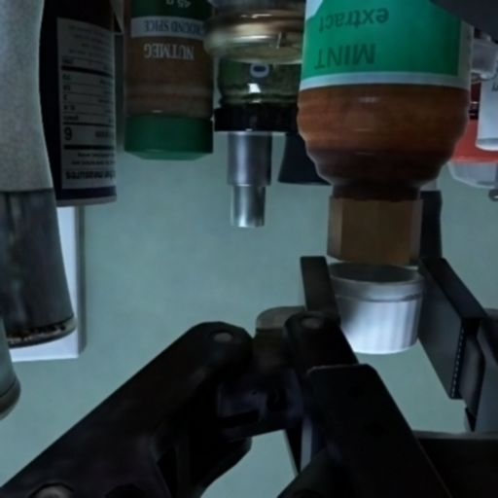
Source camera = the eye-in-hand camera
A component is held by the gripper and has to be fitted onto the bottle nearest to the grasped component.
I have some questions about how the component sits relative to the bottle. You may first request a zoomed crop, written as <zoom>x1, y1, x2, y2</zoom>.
<zoom>310, 230, 480, 400</zoom>
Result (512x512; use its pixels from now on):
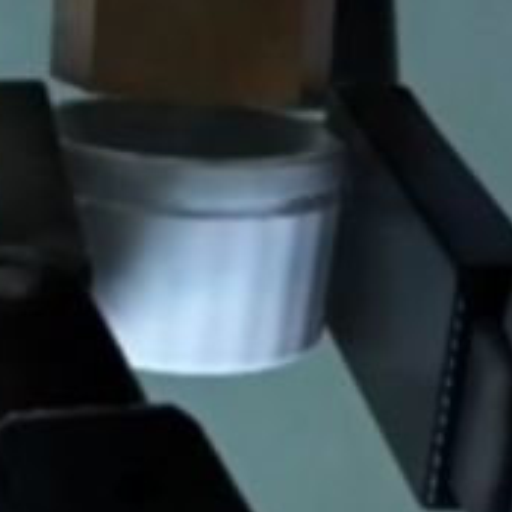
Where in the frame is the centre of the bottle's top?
(187, 82)
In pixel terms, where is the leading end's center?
(181, 126)
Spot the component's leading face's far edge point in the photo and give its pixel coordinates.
(183, 96)
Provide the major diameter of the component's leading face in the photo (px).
335
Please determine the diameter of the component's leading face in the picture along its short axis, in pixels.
67
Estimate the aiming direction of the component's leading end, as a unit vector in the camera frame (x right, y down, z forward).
[0.02, -0.98, -0.18]
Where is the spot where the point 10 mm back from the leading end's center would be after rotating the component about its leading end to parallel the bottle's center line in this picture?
(175, 232)
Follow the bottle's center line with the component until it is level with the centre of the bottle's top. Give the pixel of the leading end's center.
(184, 79)
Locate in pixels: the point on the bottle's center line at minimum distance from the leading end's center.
(185, 129)
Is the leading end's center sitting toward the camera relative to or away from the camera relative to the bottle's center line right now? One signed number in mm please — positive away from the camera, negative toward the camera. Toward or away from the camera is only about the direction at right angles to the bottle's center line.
2
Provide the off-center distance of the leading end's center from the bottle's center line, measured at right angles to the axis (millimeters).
2
